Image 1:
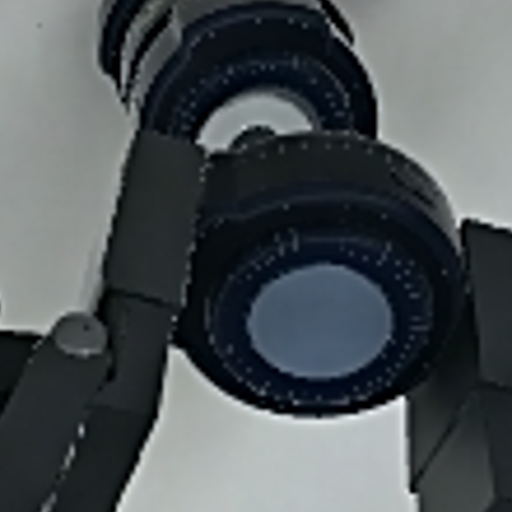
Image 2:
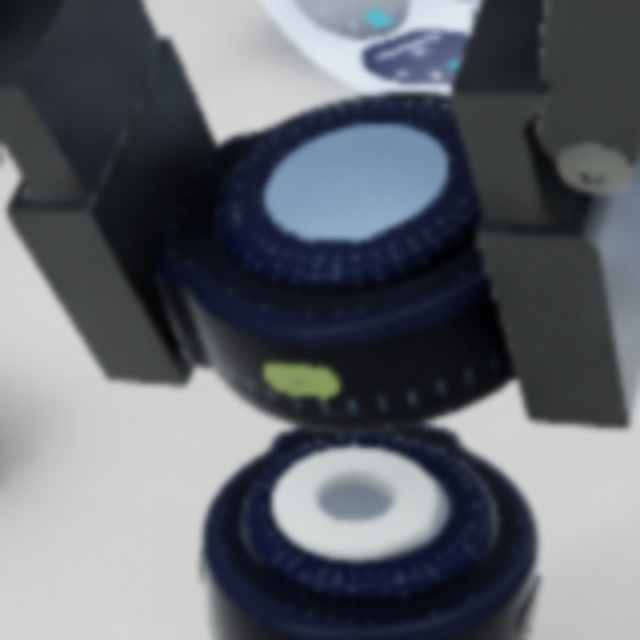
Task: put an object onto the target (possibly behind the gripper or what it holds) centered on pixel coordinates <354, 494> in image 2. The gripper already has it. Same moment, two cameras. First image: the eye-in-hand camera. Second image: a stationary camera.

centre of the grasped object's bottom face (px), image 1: (309, 244)
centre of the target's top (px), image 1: (257, 153)
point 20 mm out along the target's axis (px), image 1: (289, 232)
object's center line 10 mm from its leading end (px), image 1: (310, 307)
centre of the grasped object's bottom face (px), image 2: (375, 300)
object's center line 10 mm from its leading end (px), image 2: (349, 201)
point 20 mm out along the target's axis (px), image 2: (351, 296)
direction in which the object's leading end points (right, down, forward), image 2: [0.25, 0.75, 0.62]
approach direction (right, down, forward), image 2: [0.06, 0.85, 0.52]
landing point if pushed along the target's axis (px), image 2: (377, 504)
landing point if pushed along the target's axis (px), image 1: (273, 162)

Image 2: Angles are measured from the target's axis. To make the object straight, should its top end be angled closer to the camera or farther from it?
It should be angled farther from the camera.

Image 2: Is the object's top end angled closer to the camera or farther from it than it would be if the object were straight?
It's angled closer to the camera.

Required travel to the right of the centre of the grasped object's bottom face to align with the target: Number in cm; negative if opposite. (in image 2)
-0.19

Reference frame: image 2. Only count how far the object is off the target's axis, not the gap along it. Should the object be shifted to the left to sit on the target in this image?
Yes

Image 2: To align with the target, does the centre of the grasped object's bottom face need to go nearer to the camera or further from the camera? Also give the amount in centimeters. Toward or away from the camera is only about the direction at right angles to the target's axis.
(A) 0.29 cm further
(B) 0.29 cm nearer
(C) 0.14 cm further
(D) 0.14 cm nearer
C

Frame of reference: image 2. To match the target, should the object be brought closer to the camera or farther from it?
Farther

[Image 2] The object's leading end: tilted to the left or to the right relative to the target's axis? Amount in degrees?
right, 11°

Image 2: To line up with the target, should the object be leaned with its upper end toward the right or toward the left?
Its upper end should be leaned toward the right.
